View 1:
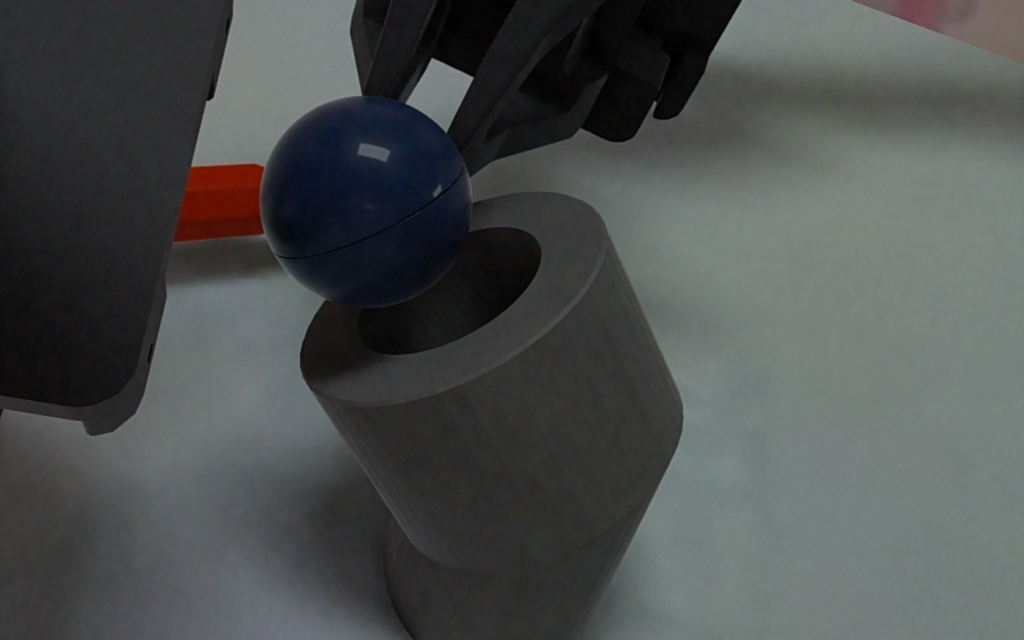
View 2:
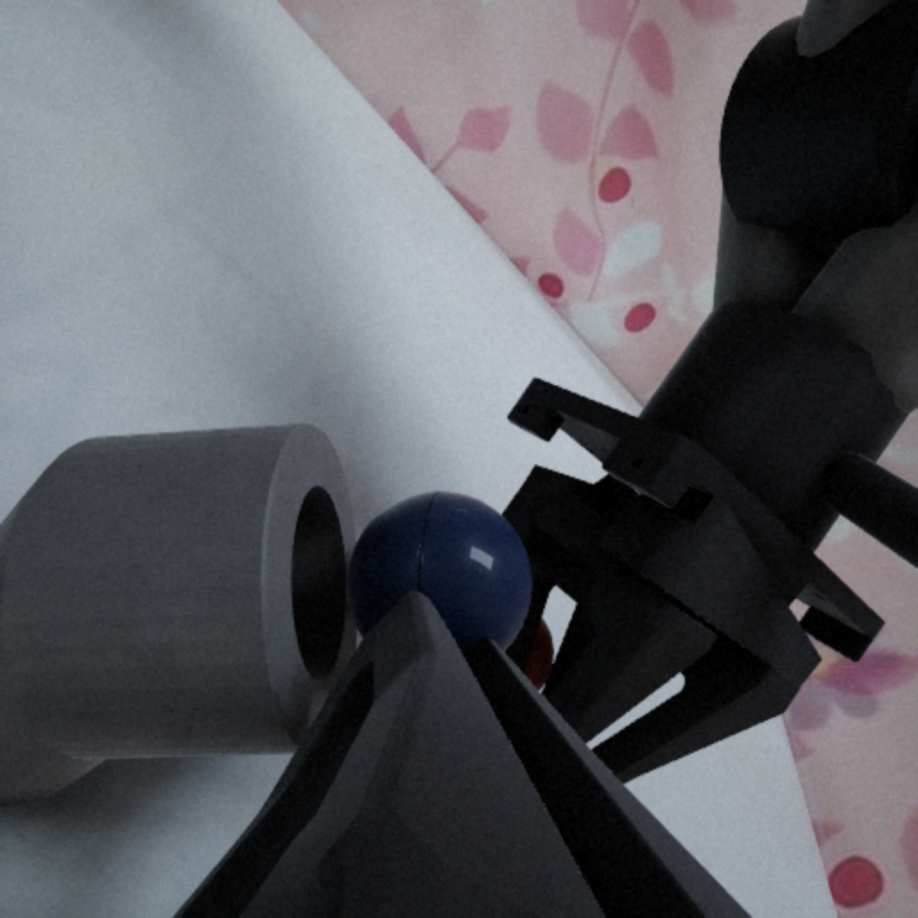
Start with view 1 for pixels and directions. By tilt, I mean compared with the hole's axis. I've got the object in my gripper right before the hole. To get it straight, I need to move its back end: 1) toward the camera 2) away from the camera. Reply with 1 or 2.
1
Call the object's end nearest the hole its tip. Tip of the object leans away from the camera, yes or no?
No
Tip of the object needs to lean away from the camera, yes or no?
Yes
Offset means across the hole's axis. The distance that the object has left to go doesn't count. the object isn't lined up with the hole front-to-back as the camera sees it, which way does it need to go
back, away from the camera
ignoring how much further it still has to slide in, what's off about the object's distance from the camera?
it's too close
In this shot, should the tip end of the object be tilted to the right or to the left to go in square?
It should be tilted to the right.
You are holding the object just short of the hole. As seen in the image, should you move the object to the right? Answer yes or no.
Yes
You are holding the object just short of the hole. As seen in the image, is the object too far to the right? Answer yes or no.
No
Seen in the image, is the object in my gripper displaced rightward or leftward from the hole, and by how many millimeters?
Leftward, 6.0 mm
